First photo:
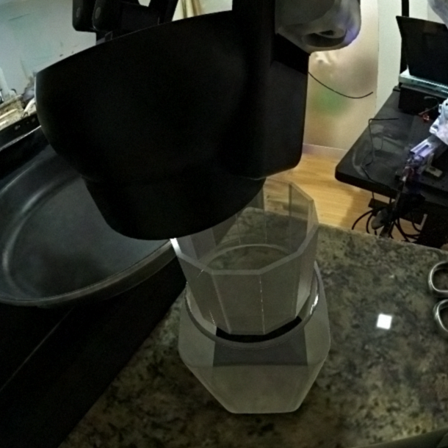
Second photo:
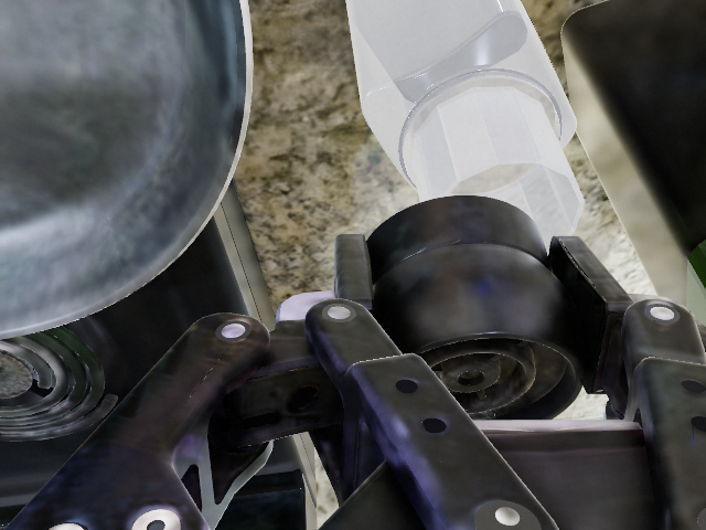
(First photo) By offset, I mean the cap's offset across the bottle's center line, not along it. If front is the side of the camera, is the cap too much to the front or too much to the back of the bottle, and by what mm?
Too much to the back, 8.5 mm.

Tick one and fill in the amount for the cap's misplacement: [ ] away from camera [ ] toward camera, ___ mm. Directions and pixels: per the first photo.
Away from camera, 8.5 mm

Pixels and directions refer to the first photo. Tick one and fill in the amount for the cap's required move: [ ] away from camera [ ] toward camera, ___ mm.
Toward camera, 8.5 mm

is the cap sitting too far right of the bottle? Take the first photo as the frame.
no

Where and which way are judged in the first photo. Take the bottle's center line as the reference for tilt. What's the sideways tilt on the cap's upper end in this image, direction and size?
Left, 3.0°

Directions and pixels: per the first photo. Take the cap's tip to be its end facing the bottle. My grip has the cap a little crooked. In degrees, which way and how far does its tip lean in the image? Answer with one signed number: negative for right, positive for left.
-3.0°
